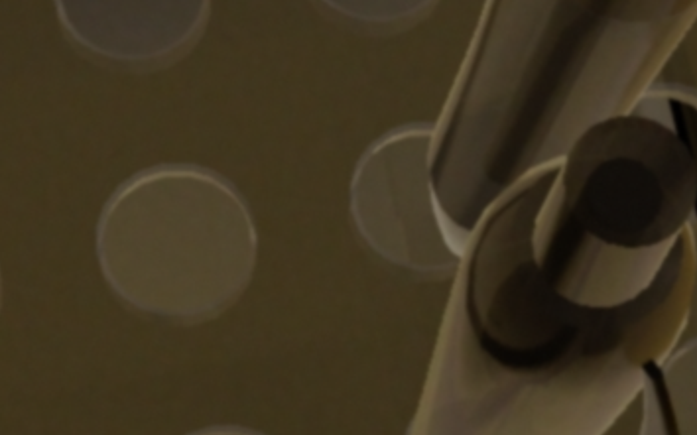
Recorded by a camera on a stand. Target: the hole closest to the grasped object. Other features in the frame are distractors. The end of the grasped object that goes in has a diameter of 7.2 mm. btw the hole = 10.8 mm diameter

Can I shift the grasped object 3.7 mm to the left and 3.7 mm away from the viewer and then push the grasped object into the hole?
Not yet. Tilt the grasped object's top 3° to the left and 2° toward the viewer, pivoting on its leading end. Then make that move, and slide it straight in.
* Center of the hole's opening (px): x=428, y=196
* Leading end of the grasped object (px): x=467, y=238
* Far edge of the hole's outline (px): x=446, y=130
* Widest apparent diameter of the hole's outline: 143 px
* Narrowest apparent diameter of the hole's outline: 135 px
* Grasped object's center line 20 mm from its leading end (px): x=512, y=149
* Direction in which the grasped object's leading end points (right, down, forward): [-0.18, 0.32, 0.93]
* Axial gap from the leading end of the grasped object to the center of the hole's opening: 4.4 mm
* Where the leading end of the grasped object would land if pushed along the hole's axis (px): x=462, y=253
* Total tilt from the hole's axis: 4°
